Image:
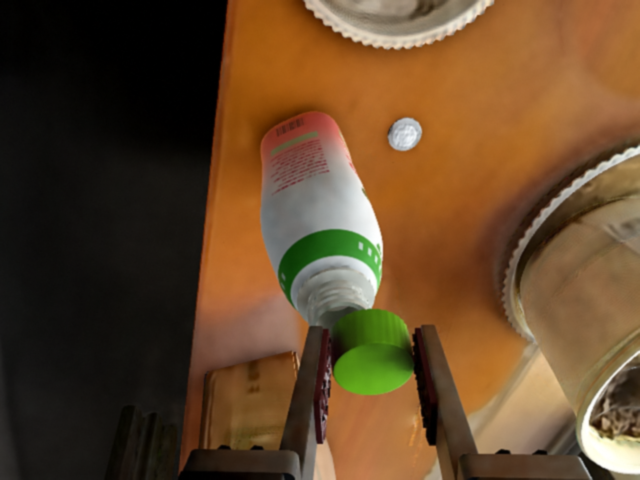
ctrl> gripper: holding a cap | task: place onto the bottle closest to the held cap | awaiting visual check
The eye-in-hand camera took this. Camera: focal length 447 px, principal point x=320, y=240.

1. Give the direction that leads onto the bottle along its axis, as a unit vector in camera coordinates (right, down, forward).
[-0.11, -0.55, 0.83]
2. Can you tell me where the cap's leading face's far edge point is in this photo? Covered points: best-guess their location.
x=373, y=362
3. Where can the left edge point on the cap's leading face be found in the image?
x=329, y=343
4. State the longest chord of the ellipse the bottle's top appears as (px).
61 px
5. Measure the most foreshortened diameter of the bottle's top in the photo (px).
43 px
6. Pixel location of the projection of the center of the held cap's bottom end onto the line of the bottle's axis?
x=344, y=339
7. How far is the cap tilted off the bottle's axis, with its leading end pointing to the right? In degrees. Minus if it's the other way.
+4
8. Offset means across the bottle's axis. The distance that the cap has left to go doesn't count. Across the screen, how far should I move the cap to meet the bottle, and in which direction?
9 mm to the left
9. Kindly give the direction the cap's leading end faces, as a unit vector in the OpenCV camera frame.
[-0.04, -0.58, 0.81]
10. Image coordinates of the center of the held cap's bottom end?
x=368, y=337
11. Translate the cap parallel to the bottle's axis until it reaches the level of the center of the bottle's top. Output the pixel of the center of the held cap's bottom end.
x=364, y=322
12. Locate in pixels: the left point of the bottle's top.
x=311, y=331
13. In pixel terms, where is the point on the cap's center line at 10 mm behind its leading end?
x=371, y=357
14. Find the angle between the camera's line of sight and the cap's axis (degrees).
49°
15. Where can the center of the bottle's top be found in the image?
x=341, y=324
